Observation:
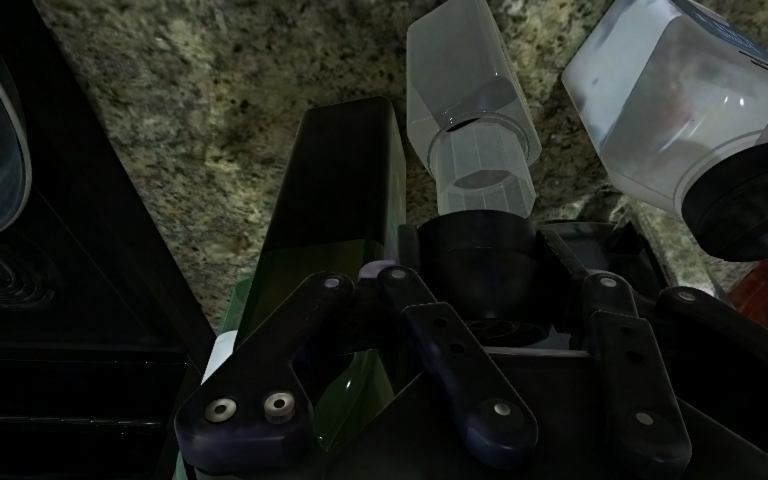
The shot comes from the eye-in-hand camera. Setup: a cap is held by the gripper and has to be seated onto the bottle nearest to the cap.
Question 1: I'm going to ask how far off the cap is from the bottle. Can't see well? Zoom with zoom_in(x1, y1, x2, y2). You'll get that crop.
zoom_in(300, 70, 610, 380)
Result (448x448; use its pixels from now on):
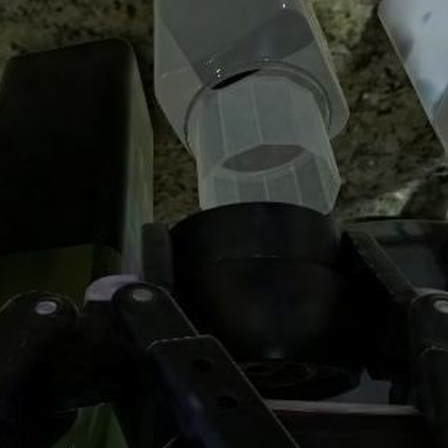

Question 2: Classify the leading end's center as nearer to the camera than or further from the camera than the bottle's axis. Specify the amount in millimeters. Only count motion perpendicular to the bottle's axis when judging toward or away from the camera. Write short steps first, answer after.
Leading end at (248, 243), bottle at (269, 194)
Gap along the axis ≈ 22.2 mm
Pushed straight on, it lands at (241, 189)
Its miss has a component of 10.3 px nearer to the camera
Scale that way ≈ 2.46 px/mm
Offset = 10.3 / 2.46 = 4.2 mm
=> 4.2 mm nearer

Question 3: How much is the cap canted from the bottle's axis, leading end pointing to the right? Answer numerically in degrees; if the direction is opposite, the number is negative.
+4

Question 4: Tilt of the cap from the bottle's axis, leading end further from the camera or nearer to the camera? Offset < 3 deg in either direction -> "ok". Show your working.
If it were straight, the cap would be seen about 48° from end-on
It's seen about 64° from end-on
Its rear end leans 64 - 48 = 16° further from the camera, so its leading end points nearer to the camera
=> nearer

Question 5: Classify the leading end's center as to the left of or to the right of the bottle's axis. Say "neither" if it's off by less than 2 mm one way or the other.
left

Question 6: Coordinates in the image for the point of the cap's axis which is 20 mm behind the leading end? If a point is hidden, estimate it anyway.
(253, 313)

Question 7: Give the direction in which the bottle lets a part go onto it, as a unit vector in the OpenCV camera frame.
[0.03, -0.74, 0.68]

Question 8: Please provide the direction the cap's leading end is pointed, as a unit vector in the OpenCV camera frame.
[0.02, -0.90, 0.44]

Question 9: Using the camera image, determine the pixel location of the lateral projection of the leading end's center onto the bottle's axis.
(278, 249)

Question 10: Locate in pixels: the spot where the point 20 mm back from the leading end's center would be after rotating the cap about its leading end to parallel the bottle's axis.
(256, 302)
